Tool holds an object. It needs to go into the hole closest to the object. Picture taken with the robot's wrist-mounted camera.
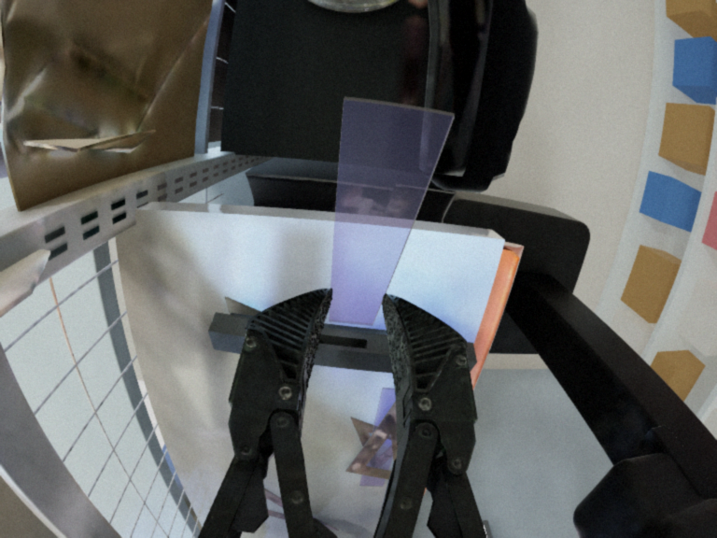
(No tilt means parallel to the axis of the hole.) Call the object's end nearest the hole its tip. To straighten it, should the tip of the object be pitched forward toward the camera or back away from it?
The tip should be pitched forward toward the camera.
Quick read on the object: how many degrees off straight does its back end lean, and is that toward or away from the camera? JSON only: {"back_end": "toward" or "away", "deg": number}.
{"back_end": "toward", "deg": 19}
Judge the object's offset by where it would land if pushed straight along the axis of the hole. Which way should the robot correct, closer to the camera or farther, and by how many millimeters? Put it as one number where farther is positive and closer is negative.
-12.2 mm
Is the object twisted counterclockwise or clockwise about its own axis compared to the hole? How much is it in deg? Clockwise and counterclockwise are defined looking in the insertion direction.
0°
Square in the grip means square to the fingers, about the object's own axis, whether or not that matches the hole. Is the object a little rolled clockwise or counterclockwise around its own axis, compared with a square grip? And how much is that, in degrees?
0°
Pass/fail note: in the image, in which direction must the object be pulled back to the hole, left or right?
Left
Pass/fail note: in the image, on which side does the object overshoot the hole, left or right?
Right
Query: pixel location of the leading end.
(350, 322)
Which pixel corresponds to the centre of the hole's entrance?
(340, 341)
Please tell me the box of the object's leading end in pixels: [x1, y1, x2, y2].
[328, 319, 372, 326]
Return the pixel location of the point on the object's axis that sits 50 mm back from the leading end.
(358, 290)
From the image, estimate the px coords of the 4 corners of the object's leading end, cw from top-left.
(329, 319), (372, 323), (372, 326), (328, 321)
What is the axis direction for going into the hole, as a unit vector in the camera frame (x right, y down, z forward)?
[-0.14, 0.73, 0.67]
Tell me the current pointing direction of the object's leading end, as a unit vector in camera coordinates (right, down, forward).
[-0.10, 0.47, 0.88]
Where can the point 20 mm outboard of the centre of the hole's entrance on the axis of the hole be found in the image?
(344, 321)
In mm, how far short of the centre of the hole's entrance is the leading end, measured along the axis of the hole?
5.0 mm
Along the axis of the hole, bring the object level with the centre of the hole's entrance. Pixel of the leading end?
(349, 327)
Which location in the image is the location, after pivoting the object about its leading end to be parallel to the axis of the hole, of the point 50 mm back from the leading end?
(362, 265)
